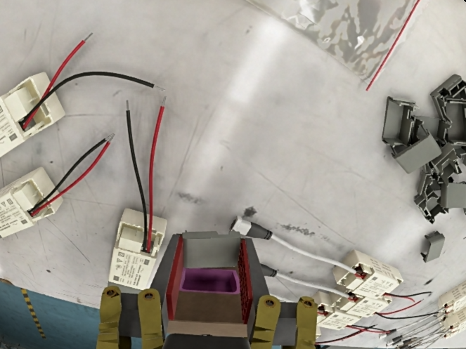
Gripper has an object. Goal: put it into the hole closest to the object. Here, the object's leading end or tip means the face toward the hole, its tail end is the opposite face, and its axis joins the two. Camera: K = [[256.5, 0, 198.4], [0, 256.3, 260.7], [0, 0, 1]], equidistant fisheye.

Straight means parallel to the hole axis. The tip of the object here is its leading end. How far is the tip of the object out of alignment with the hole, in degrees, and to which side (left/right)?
5 degrees, right
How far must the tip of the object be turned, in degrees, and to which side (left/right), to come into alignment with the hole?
5 degrees, left
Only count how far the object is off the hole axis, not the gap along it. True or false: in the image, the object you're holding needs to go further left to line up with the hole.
False
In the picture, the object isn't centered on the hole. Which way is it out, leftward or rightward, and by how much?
Leftward, 2.1 mm
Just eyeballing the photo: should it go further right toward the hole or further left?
It should go further right.
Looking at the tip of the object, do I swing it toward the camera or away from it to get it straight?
Away
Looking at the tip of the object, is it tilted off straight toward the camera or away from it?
Toward
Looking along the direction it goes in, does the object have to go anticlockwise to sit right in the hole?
No
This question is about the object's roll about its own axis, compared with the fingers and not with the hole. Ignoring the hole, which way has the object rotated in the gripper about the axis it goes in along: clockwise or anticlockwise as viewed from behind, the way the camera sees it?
anticlockwise
